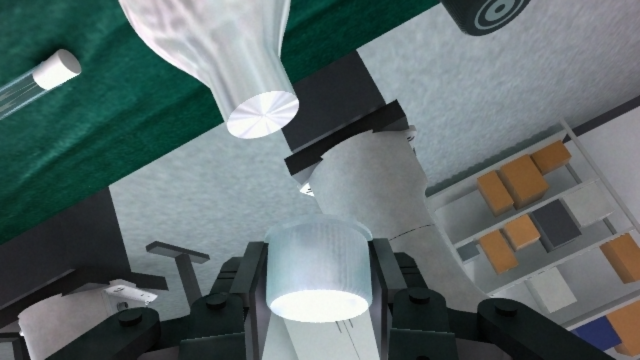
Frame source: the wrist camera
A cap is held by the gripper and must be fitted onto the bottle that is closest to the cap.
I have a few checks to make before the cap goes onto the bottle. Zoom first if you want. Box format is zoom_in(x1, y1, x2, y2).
zoom_in(160, 0, 460, 300)
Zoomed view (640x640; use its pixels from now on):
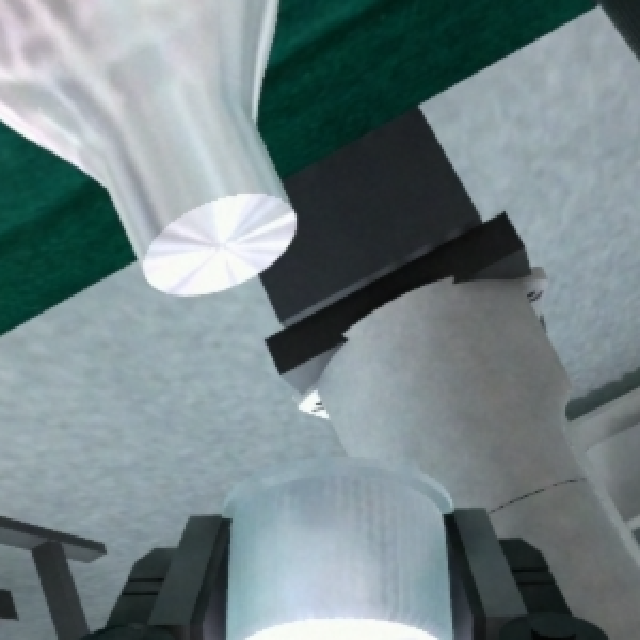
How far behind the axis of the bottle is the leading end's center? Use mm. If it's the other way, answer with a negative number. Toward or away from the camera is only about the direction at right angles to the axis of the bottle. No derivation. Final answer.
+7.3
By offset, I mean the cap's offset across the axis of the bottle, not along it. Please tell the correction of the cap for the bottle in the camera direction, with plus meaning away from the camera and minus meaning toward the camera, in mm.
-7.3 mm
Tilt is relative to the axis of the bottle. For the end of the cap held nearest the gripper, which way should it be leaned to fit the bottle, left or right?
right
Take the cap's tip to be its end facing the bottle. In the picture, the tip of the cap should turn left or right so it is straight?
left
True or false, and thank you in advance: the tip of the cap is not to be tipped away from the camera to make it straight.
True
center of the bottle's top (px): (221, 248)
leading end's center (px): (337, 512)
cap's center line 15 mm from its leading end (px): (339, 607)
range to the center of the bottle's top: 16.5 cm
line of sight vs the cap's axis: 64 deg
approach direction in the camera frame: [-0.39, -0.85, 0.36]
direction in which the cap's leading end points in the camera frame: [-0.01, -0.83, 0.56]
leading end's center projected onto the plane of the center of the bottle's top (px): (231, 269)
